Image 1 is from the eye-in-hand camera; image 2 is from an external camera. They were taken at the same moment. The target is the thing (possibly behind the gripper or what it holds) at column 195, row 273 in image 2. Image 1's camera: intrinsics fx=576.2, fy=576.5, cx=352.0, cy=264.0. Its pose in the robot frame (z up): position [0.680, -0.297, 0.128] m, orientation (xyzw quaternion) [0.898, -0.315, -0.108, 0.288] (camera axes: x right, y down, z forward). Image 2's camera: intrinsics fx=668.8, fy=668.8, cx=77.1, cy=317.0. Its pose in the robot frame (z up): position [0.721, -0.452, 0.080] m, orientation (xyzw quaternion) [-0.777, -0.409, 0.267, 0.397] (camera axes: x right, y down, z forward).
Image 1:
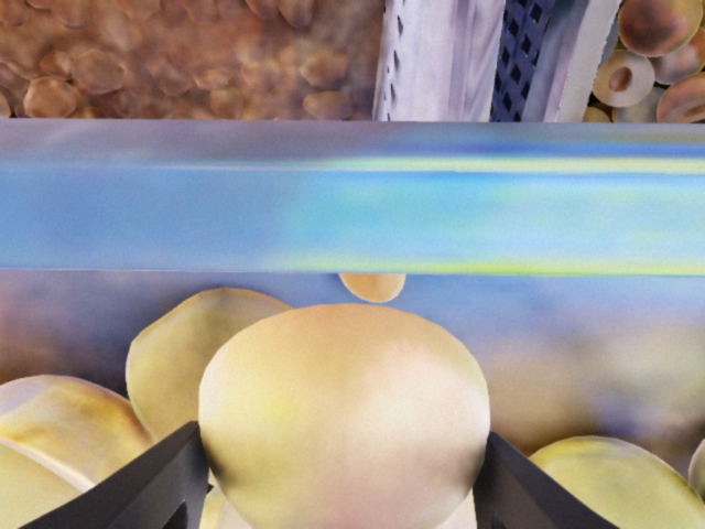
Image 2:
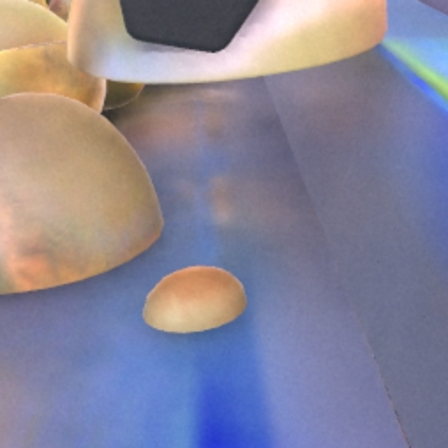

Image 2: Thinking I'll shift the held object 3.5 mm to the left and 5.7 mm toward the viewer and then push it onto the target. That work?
Yes. It's already straight, so go ahead.
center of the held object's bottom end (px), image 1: (345, 409)
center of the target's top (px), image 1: (370, 283)
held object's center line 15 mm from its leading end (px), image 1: (344, 479)
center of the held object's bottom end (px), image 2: (217, 42)
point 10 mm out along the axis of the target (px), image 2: (195, 230)
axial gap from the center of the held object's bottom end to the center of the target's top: 44.9 mm
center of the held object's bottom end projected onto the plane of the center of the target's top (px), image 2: (212, 260)
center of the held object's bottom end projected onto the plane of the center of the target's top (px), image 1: (349, 272)
